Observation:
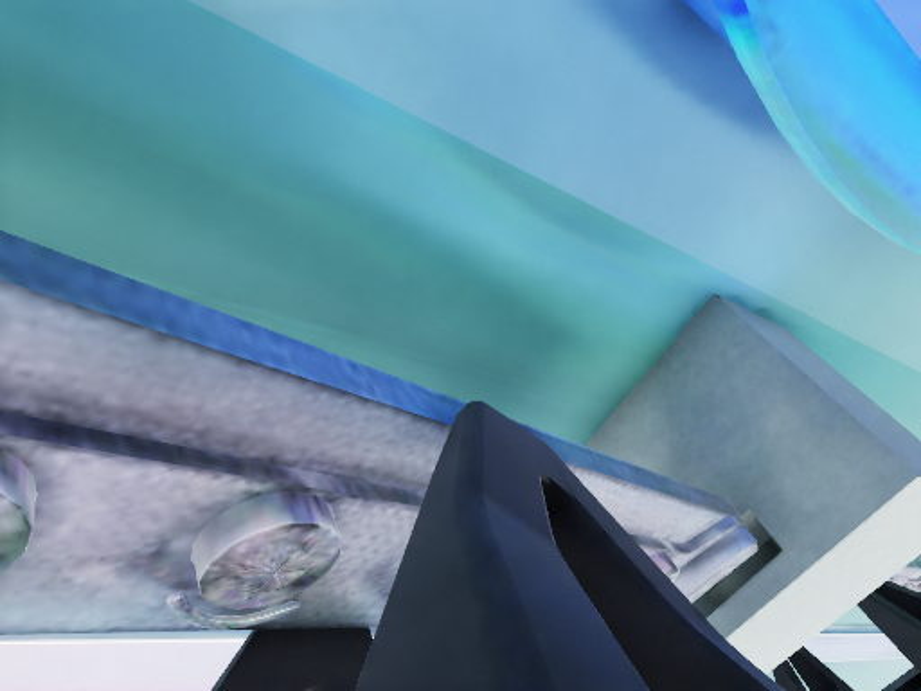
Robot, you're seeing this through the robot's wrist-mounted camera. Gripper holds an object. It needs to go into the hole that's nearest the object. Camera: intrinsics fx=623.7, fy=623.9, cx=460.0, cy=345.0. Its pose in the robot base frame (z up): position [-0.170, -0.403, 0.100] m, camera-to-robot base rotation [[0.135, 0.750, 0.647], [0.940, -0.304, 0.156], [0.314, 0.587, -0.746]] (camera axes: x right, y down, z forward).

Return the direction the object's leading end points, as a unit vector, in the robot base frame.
[0.77, 0.63, -0.14]

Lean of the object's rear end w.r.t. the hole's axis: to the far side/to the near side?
Near side

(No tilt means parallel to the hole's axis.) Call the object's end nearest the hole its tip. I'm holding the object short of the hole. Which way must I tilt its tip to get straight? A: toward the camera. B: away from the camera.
A

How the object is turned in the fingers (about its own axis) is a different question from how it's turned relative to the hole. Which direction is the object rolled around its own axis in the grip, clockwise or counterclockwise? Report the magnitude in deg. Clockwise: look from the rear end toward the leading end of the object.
Counterclockwise, 2.5°

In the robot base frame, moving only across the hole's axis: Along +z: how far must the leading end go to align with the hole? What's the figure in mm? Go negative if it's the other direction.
-6.9

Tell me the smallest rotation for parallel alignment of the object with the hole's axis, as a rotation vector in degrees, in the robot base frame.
[6, -5, 11]

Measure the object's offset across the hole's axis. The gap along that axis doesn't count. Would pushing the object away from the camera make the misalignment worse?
No

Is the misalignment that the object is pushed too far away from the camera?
No

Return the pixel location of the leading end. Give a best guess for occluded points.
(688, 568)

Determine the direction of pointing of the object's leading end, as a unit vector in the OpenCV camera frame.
[0.65, 0.30, 0.70]

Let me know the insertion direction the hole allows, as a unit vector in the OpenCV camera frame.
[0.81, 0.25, 0.54]

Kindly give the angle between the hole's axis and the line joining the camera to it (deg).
32.8°

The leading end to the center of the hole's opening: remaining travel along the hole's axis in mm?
29.8 mm

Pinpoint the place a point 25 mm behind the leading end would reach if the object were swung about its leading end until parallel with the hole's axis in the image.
(624, 562)

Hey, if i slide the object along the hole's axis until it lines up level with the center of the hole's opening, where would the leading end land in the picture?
(752, 574)
